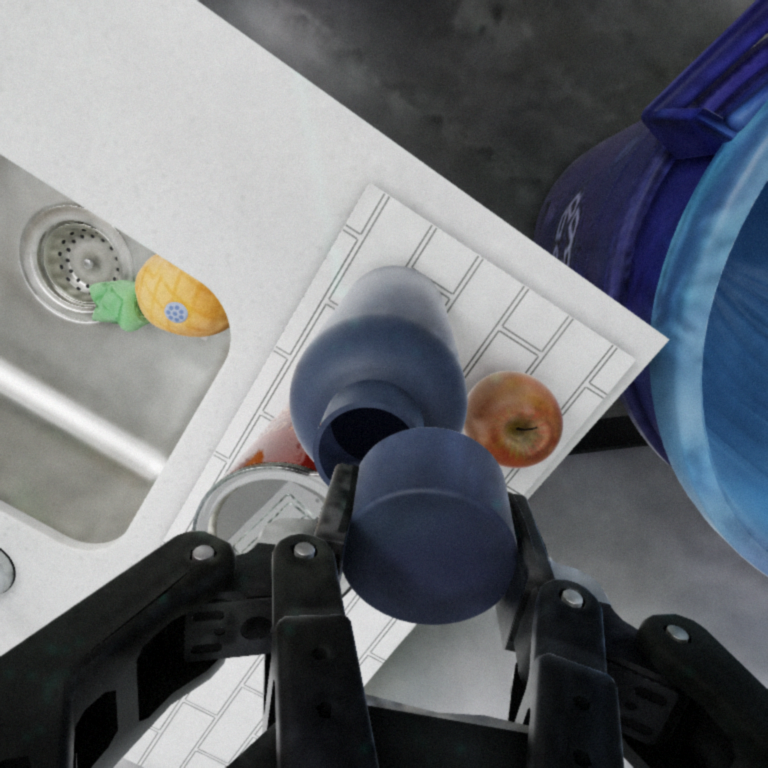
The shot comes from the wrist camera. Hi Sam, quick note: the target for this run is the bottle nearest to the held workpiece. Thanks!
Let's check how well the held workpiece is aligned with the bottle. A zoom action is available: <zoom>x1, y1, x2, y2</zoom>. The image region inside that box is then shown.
<zoom>230, 360, 570, 700</zoom>
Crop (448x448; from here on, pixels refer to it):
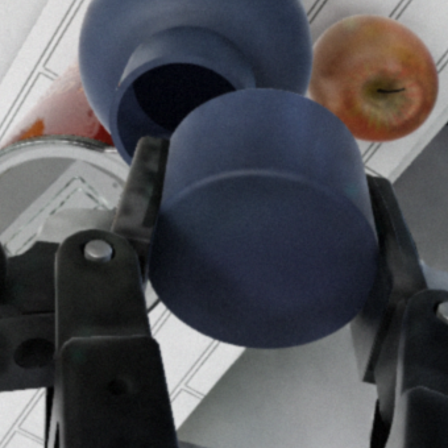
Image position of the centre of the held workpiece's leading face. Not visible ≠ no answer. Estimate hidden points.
[262, 172]
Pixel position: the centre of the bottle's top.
[182, 124]
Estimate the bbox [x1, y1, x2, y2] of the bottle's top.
[109, 54, 256, 188]
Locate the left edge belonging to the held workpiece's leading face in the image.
[164, 162]
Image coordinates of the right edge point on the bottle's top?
[256, 129]
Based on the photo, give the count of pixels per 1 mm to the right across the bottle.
4.1
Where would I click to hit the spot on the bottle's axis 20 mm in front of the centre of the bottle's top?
[174, 164]
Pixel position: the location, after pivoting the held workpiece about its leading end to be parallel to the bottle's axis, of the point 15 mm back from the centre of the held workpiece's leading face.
[264, 211]
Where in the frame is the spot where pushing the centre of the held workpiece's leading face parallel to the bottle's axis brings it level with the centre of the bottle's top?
[260, 124]
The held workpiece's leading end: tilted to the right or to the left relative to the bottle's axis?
right
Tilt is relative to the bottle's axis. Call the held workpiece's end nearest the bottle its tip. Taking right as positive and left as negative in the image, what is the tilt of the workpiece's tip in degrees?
2°
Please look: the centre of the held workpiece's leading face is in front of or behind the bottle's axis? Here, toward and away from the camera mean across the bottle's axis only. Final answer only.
in front
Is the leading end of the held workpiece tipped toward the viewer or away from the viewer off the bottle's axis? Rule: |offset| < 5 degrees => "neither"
toward
